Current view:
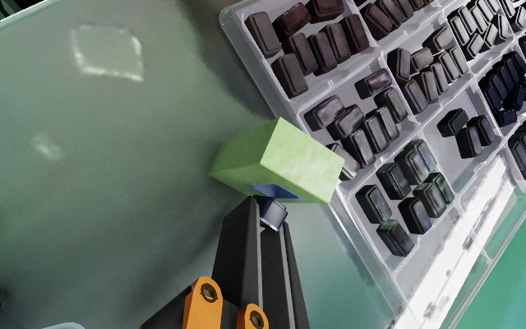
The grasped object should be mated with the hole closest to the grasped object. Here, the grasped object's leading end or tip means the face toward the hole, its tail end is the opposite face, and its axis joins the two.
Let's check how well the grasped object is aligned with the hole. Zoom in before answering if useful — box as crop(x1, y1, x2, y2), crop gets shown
crop(230, 140, 330, 240)
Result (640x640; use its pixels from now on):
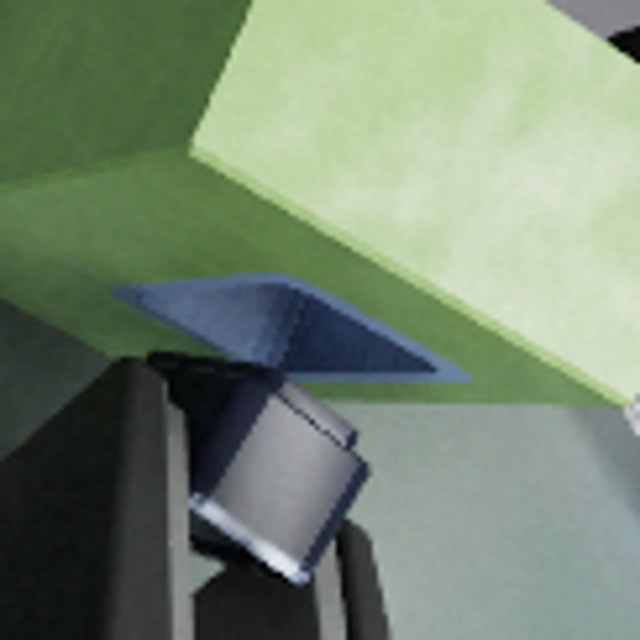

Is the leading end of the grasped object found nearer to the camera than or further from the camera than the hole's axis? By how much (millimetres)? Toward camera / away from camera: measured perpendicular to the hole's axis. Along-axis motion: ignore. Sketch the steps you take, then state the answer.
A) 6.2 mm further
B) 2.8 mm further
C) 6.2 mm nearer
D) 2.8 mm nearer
Leading end at [251, 389], hole at [279, 332]
Gap along the axis ≈ 4.1 mm
Pushed straight in, it lands at [269, 346]
Its miss has a component of 16.5 px further from the camera
Scale that way ≈ 2.67 px/mm
Offset = 16.5 / 2.67 = 6.2 mm
=> A

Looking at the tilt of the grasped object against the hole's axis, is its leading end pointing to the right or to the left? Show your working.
Leading end at [251, 389]
10 mm back along its center line: [190, 490]
If it were straight, that would be at [206, 498]
The difference has a component of 17.8 px to the left
At about 12.03 px/mm, that's 17.8 / 12.03 = 1.5 mm
Its tail end leans asin(1.5 / 10) = 9° that way, so its leading end points to the right
=> Right

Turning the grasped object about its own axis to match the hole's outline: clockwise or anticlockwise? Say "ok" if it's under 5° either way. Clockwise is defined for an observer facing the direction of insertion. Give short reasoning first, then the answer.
Across its leading end, its midline runs from [205, 354] to [296, 423]
Matched to the hole, that would run from [204, 354] to [297, 424]
So it's rolled about 2° clockwise
=> ok

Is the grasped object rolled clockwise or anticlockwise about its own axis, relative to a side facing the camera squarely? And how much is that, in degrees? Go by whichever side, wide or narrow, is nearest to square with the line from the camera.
26° clockwise

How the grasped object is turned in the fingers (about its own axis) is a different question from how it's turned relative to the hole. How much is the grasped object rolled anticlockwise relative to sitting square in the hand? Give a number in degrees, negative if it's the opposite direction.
1
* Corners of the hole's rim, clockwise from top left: [126, 294], [288, 281], [450, 374], [272, 374]
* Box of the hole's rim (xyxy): [126, 281, 450, 374]
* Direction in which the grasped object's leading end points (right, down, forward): [0.51, -0.81, 0.28]
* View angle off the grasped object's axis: 78°
